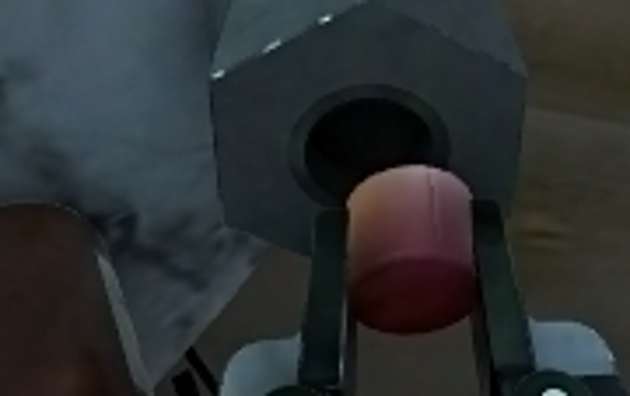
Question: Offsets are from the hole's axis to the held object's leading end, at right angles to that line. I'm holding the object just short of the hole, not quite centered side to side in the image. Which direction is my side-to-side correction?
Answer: Leftward.
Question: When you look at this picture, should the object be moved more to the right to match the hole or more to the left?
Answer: left
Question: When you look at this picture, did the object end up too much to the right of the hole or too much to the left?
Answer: right
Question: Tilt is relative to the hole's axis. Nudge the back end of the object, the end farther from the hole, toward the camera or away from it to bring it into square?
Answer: Toward the camera
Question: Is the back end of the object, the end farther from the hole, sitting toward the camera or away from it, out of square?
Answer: Away from it
